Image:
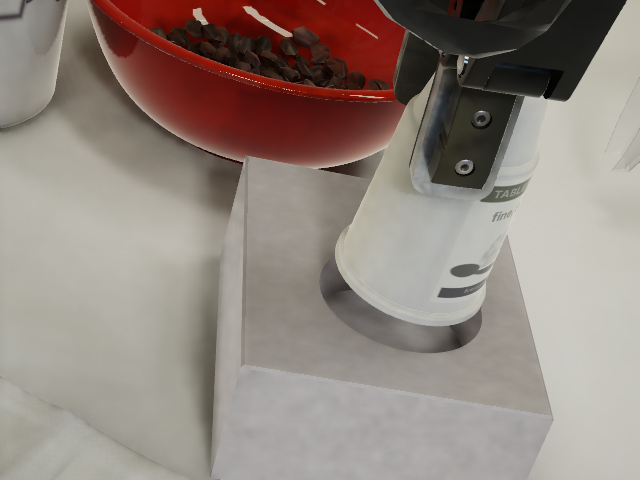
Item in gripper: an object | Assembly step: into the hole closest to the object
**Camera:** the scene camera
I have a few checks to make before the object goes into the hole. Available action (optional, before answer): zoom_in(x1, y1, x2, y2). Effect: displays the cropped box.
zoom_in(280, 130, 570, 420)
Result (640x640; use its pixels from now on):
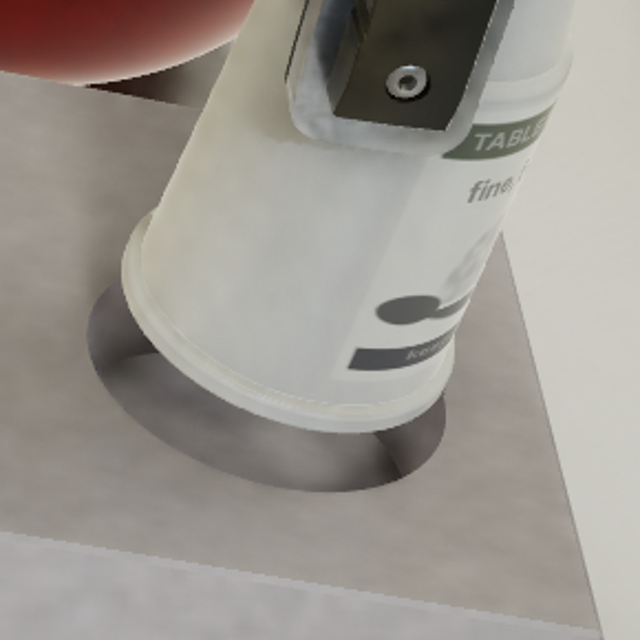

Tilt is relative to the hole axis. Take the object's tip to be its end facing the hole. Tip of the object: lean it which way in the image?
Right

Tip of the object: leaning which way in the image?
Left

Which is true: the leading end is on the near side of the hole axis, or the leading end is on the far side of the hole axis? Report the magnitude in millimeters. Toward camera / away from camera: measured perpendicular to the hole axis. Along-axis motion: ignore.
0 mm

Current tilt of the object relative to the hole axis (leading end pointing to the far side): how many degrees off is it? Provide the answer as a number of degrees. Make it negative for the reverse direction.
2
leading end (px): (285, 315)
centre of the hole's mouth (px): (267, 370)
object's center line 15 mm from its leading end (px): (323, 228)
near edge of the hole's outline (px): (230, 475)
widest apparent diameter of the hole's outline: 373 px
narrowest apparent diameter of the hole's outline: 210 px
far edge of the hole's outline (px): (300, 275)
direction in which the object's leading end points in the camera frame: [-0.29, 0.76, 0.58]
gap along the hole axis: 9 mm
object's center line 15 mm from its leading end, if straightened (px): (317, 224)
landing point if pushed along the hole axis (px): (265, 371)
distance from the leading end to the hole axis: 0 mm
